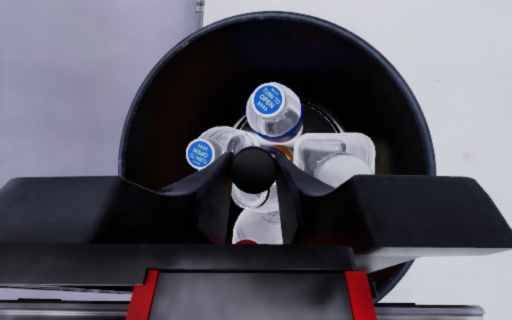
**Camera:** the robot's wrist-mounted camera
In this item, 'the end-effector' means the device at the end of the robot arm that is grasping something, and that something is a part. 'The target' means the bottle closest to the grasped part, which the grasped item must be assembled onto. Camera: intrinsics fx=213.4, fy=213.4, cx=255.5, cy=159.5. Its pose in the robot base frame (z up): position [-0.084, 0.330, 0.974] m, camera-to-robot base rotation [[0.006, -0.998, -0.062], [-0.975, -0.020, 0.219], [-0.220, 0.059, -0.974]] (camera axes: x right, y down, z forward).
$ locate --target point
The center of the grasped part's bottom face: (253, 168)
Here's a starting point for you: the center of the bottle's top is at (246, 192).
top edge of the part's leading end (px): (253, 145)
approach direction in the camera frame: [0.22, -0.06, 0.97]
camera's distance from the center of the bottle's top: 16.1 cm
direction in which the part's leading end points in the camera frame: [0.02, -0.10, 0.99]
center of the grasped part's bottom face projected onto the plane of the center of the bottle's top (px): (258, 166)
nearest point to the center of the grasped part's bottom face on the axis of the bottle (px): (241, 197)

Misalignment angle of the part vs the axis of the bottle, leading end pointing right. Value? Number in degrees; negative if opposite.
-12

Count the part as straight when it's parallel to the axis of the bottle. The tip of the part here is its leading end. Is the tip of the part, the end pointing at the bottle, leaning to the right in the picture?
No

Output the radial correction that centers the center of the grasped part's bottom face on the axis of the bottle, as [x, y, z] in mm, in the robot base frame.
[-19.8, 8.7, 0.0]

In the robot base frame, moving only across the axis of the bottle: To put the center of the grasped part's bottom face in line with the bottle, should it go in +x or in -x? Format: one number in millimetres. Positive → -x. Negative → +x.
19.8

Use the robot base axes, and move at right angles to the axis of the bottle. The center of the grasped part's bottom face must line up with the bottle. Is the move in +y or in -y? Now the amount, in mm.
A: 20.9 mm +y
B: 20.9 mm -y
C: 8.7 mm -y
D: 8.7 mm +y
D

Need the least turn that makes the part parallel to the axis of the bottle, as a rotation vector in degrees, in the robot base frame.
[-12, 2, 0]

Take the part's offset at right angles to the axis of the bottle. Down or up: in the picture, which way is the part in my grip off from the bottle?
up
